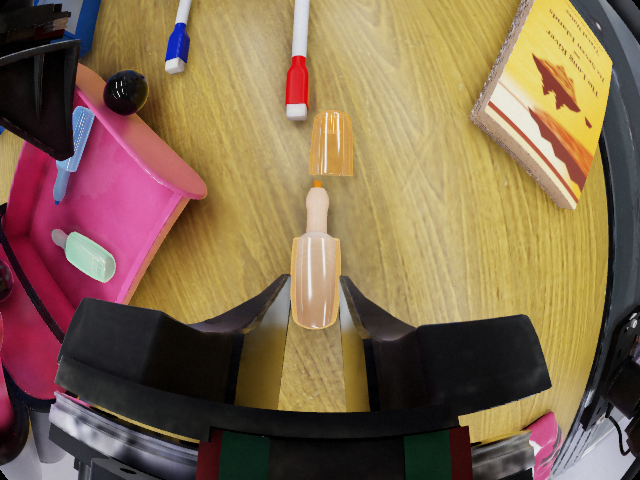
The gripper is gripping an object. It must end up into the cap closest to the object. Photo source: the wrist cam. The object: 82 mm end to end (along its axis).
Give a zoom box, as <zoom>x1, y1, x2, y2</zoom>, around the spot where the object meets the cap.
<zoom>270, 160, 380, 270</zoom>
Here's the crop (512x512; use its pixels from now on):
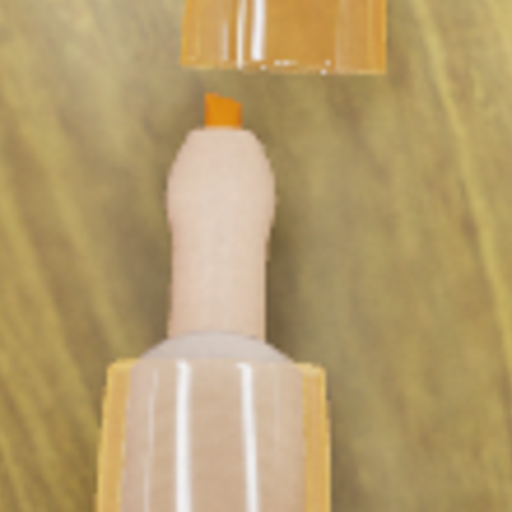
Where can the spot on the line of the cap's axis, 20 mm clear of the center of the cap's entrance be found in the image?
(275, 231)
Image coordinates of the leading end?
(223, 94)
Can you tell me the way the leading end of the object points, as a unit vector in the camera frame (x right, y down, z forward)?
[0.02, -0.99, 0.11]
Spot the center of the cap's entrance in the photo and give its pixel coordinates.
(282, 68)
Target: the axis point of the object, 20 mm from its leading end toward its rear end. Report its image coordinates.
(219, 254)
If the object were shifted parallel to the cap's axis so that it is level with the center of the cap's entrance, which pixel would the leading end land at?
(224, 66)
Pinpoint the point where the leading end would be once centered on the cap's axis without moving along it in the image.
(281, 96)
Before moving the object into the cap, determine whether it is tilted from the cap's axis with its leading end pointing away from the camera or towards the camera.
Away
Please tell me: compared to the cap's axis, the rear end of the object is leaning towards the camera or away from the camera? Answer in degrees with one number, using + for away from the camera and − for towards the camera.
-16.9
